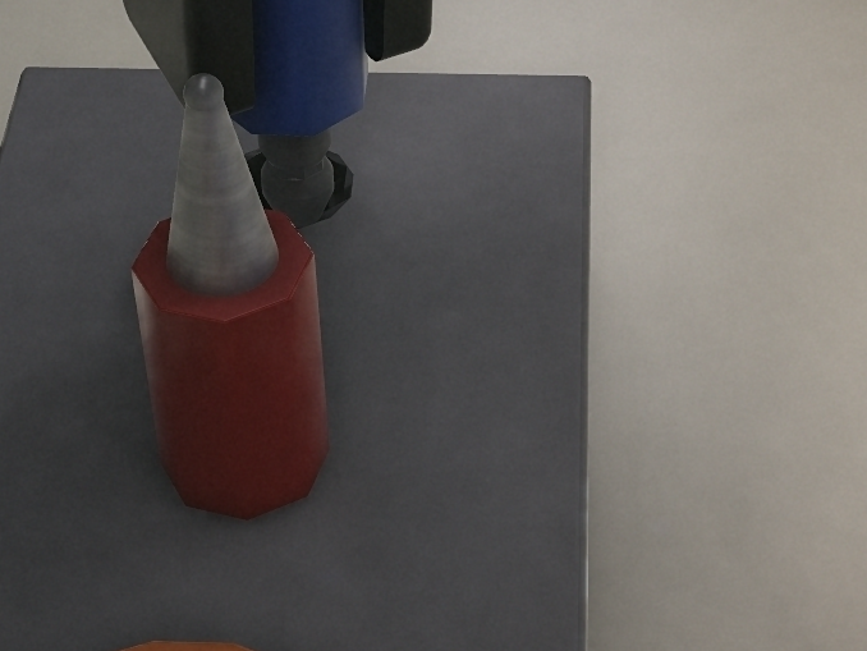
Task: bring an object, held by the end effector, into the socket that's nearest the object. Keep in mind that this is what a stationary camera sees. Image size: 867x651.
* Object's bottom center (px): (300, 214)
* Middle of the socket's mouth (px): (287, 184)
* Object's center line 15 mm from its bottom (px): (292, 110)
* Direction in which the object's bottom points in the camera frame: [0.00, 0.73, 0.68]
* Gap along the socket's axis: 3.2 mm
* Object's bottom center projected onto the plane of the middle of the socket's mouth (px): (301, 235)
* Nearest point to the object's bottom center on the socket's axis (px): (285, 163)
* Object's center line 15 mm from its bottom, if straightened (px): (291, 110)

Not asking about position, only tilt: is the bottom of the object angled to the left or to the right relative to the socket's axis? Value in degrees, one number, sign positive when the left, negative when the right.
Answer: 1

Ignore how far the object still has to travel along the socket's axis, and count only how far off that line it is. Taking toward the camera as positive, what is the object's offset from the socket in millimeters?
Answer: 8.8 mm

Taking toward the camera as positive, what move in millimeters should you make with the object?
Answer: -8.8 mm

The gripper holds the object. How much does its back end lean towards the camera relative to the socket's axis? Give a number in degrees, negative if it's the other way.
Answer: 0
